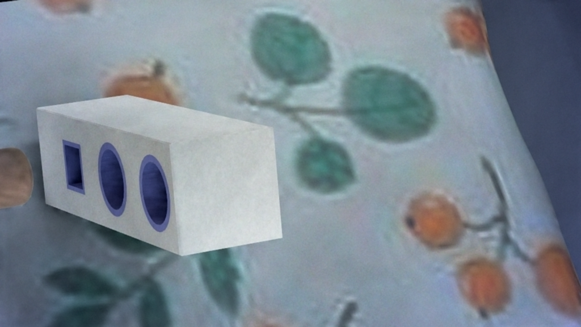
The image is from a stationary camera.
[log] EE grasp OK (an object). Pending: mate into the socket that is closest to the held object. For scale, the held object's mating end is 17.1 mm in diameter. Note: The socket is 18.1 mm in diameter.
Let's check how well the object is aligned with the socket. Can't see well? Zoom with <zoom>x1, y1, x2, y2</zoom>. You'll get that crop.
<zoom>20, 80, 170, 230</zoom>
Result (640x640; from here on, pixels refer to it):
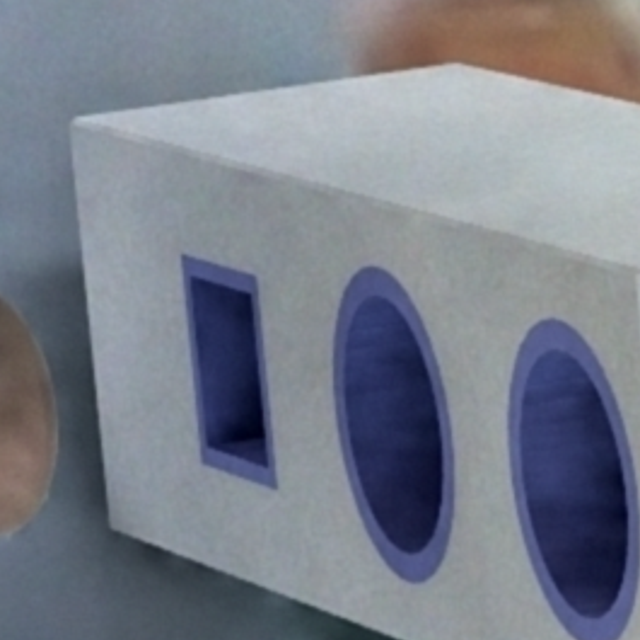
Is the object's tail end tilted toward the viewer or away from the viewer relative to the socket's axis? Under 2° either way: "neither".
neither
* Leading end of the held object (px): (42, 401)
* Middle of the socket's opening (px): (393, 424)
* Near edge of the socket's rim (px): (438, 418)
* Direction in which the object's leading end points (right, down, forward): [0.89, -0.14, 0.43]
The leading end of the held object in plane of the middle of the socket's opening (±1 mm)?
No
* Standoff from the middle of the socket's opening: 25 mm
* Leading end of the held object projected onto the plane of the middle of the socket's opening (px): (381, 348)
